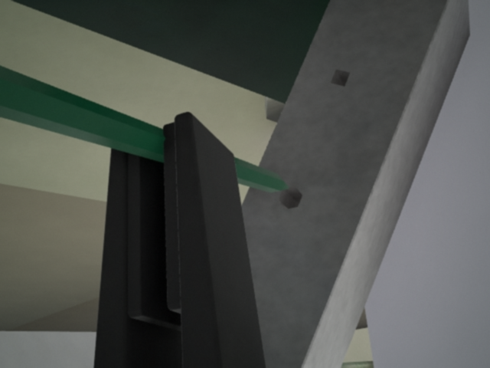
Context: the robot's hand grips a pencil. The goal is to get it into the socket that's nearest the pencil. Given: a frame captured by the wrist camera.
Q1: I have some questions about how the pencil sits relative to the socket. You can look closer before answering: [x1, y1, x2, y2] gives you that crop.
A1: [240, 140, 340, 240]
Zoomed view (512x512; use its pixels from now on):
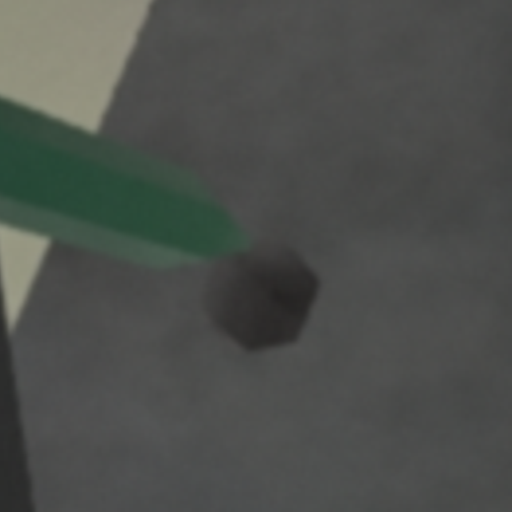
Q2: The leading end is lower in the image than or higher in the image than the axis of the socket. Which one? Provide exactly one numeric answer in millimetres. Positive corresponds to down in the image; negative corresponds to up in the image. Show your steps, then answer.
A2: Leading end at (245, 243), socket at (257, 294)
Gap along the axis ≈ 2.1 mm
Pushed straight in, it lands at (254, 252)
Its miss has a component of 43.1 px up in the image
Scale that way ≈ 12.65 px/mm
Offset = 43.1 / 12.65 = 3.4 mm
Answer: -3.4
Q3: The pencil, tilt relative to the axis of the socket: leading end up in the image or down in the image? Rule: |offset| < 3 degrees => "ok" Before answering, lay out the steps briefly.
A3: Leading end at (245, 243)
30 mm back along its center line: (116, 200)
If it were straight, that would be at (110, 113)
The difference has a component of 85.0 px down in the image
At about 14.29 px/mm, that's 85.0 / 14.29 = 5.9 mm
Its rear end leans asin(5.9 / 30) = 11° that way, so its leading end points up in the image
Answer: up
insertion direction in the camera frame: [0.37, 0.29, 0.88]
